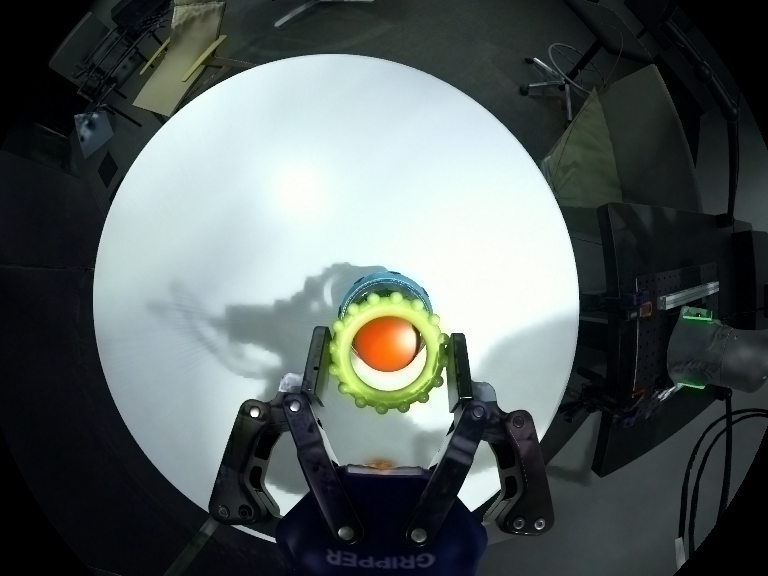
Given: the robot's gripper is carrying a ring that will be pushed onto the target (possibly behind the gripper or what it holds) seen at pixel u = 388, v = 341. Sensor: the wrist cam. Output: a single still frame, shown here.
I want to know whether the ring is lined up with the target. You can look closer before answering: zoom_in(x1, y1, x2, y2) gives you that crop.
zoom_in(320, 250, 510, 440)
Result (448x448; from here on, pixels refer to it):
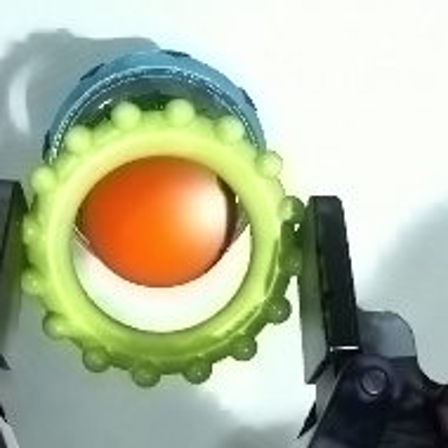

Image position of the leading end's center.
(160, 241)

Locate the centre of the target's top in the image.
(160, 215)

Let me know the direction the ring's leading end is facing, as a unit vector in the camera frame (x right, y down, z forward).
[0.00, 0.08, 1.00]

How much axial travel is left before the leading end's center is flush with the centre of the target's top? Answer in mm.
Can't tell exactly from nearly end-on: probably 0 to 12 mm. A look from the side would help.

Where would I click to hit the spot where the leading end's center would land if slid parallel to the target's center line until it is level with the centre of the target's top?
(160, 234)

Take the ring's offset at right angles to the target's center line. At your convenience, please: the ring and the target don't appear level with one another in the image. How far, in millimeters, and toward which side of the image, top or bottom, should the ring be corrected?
Toward the top, 4.8 mm

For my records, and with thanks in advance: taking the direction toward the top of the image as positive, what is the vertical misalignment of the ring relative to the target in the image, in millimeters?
-4.8 mm
